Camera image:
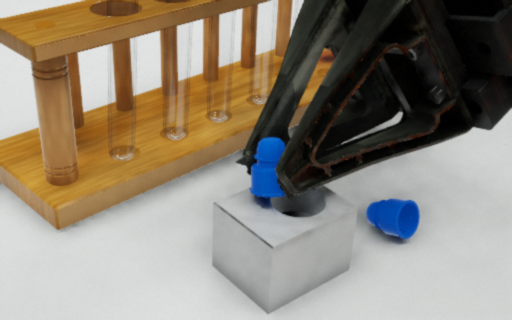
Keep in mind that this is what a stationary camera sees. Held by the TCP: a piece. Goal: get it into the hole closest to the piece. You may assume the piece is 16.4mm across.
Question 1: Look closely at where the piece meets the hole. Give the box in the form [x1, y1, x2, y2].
[150, 70, 360, 280]
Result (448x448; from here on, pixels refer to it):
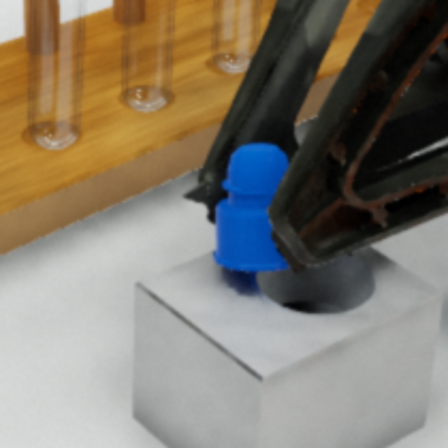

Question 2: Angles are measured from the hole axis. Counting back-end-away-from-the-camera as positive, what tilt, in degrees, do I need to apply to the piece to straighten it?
-16 degrees

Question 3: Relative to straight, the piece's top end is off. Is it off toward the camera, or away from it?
away

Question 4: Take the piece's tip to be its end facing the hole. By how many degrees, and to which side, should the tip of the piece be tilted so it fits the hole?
5° to the left

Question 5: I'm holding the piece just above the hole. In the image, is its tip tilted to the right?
Yes

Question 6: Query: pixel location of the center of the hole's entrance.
[315, 280]

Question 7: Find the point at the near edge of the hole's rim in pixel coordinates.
[314, 314]

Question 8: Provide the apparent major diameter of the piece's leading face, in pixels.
93

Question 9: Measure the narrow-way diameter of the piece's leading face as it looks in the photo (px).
27

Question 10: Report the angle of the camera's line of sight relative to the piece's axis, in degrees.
73

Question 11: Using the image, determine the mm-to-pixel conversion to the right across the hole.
5.6

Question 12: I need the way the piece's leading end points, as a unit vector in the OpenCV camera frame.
[0.02, 0.97, 0.24]

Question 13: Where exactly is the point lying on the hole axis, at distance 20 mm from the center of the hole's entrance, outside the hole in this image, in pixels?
[324, 183]

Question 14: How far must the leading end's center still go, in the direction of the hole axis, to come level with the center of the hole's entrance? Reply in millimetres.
4 mm

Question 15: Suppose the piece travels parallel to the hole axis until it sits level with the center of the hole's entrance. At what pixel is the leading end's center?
[258, 276]

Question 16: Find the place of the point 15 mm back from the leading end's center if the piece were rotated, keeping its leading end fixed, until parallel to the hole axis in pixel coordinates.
[264, 185]

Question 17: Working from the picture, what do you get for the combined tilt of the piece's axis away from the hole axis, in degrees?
17
